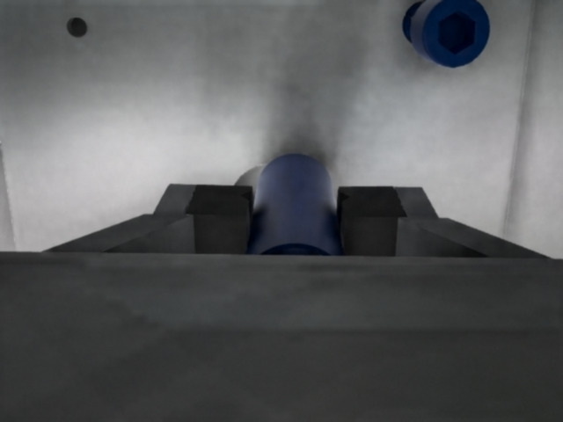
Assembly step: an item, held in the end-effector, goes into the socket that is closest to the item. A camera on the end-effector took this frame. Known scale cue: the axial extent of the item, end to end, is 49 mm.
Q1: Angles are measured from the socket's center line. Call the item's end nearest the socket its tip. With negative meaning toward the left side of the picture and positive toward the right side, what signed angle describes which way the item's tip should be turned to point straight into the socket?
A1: -7°
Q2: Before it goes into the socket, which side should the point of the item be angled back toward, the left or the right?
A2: It should be angled back toward the left.
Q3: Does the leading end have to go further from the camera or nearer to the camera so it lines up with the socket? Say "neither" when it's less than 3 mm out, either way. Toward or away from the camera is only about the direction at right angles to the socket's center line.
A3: neither
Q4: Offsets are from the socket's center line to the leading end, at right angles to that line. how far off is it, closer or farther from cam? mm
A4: closer, 2.1 mm
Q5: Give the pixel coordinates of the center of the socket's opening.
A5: (269, 202)
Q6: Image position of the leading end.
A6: (294, 189)
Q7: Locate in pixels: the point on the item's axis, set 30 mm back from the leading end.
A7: (294, 244)
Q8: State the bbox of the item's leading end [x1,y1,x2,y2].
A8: [257, 152, 332, 224]
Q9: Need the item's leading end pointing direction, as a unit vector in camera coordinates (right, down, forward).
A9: [0.02, -0.34, 0.94]
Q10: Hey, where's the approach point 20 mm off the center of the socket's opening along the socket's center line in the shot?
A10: (279, 236)
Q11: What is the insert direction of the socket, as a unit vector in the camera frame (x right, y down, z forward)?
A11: [-0.11, -0.34, 0.94]
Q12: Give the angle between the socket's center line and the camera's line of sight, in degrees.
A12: 20°
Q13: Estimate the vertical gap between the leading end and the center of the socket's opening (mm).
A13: 3.8 mm
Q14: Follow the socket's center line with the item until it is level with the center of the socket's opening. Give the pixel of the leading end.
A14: (292, 184)
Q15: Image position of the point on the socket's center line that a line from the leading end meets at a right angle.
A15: (270, 208)
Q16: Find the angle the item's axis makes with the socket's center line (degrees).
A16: 8°
